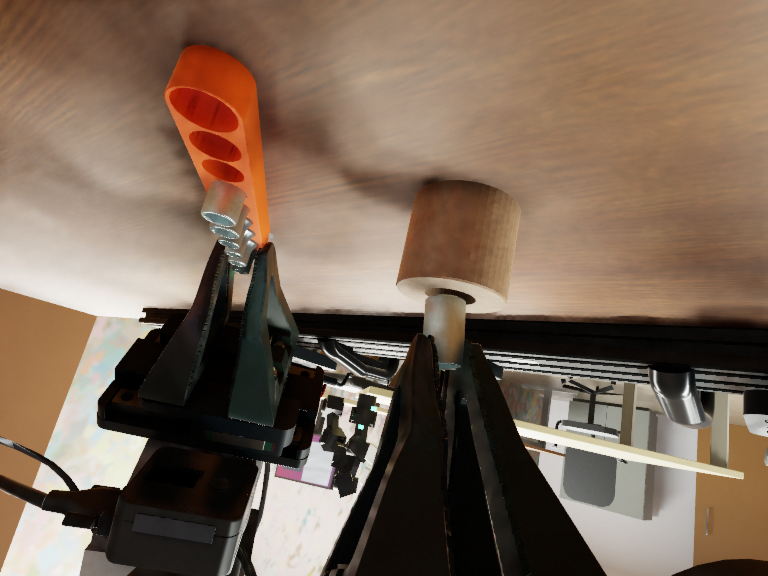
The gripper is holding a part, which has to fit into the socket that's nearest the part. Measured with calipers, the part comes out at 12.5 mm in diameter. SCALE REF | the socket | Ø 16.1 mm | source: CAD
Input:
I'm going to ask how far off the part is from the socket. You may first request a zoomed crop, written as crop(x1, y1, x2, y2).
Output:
crop(380, 240, 530, 390)
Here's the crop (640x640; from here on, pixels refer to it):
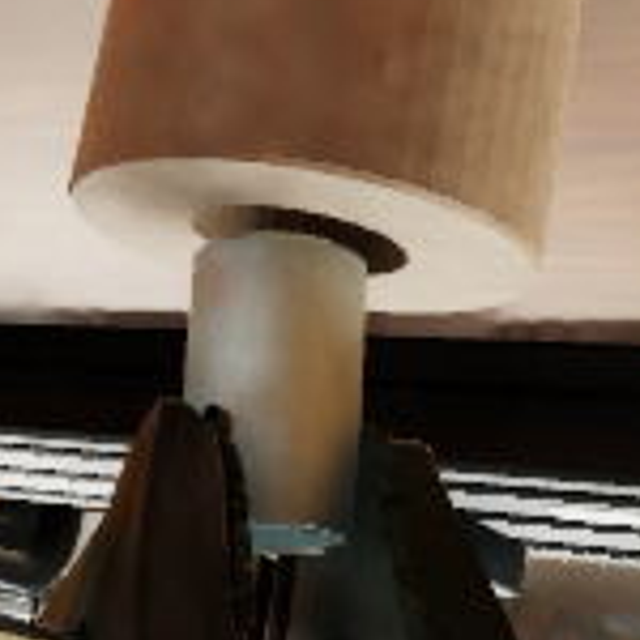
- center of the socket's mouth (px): (298, 242)
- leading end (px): (280, 257)
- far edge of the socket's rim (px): (292, 270)
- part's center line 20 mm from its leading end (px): (263, 533)
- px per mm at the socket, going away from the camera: 3.8
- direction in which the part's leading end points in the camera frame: [0.10, -0.94, 0.32]
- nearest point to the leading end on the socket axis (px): (293, 267)
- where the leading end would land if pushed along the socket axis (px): (285, 231)
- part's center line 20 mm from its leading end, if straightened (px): (228, 529)
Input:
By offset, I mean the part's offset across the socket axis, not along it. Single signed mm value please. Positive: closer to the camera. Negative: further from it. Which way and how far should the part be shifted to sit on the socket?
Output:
-2.1
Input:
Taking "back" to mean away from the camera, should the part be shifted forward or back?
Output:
back
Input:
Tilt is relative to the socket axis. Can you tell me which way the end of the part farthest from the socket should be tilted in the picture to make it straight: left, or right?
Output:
Left
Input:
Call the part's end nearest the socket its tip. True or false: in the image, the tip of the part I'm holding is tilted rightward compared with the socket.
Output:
False
